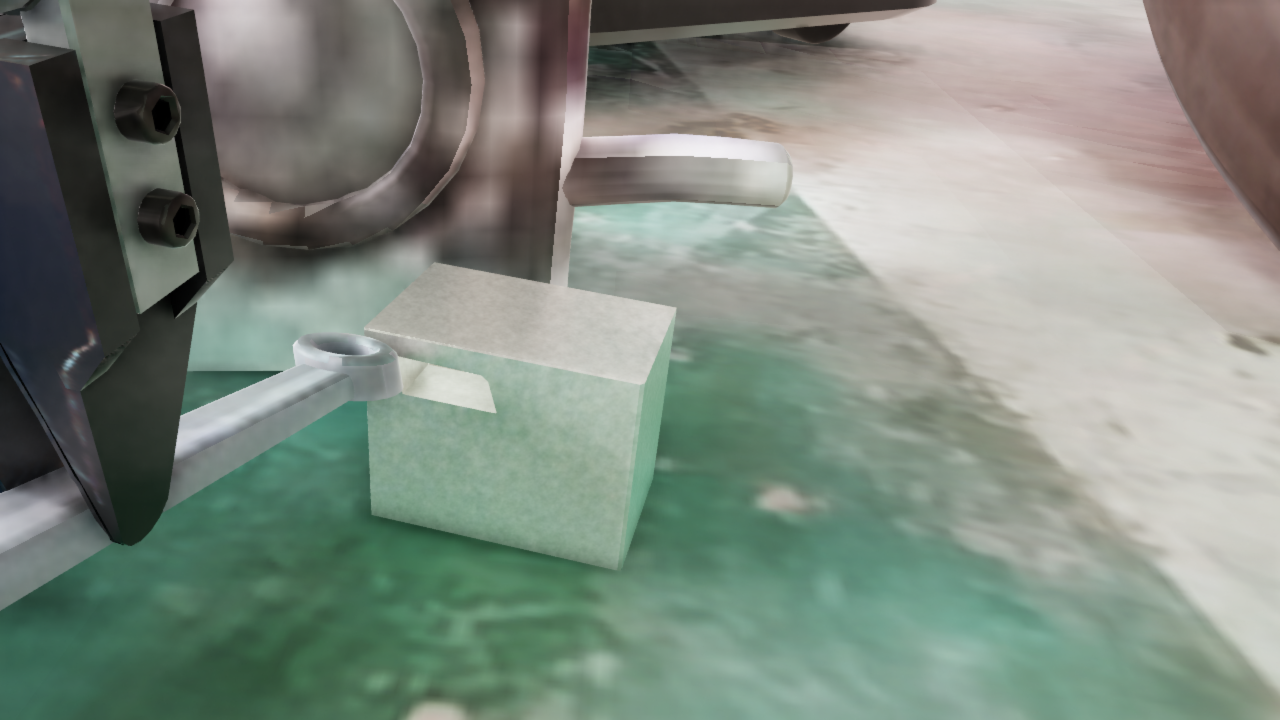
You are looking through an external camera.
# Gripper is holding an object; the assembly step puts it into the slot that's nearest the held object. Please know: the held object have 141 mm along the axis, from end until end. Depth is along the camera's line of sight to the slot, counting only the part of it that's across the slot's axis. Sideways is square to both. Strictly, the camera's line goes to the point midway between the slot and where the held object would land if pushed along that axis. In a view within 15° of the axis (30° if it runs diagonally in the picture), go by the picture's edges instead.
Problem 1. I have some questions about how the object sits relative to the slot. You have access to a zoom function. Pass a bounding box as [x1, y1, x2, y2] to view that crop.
[0, 190, 510, 700]
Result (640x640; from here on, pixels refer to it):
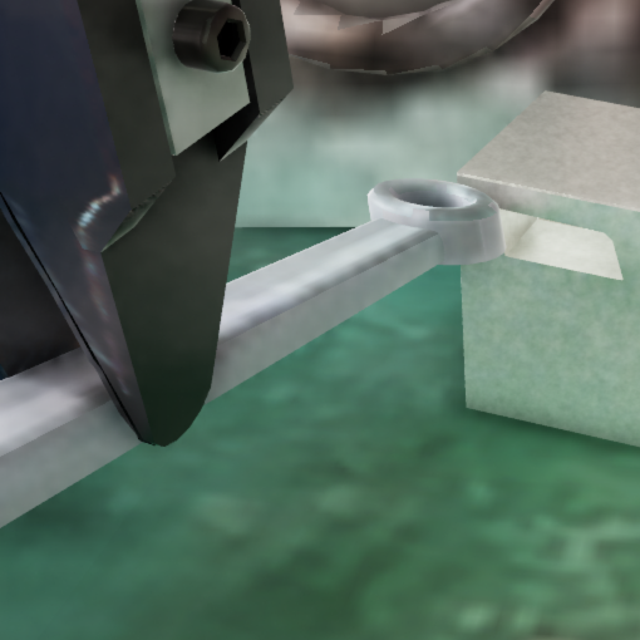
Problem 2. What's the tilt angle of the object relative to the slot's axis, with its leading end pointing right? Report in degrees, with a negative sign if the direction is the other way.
8
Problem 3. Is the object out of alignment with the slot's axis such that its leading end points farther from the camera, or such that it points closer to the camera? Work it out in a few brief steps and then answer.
Leading end at (464, 203)
50 mm back along its center line: (263, 300)
If it were straight, that would be at (269, 395)
The difference has a component of 60.0 px closer to the camera
At about 6.08 px/mm, that's 60.0 / 6.08 = 9.9 mm
Its tail end leans asin(9.9 / 50) = 11° that way, so its leading end points farther from the camera
Final answer: farther
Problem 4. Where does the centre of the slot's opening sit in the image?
(558, 244)
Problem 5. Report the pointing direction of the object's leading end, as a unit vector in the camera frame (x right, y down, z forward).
[0.18, -0.23, 0.96]
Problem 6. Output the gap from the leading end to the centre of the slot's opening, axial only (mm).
2.1 mm
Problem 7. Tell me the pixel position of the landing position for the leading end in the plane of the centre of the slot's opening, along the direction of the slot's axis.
(470, 197)
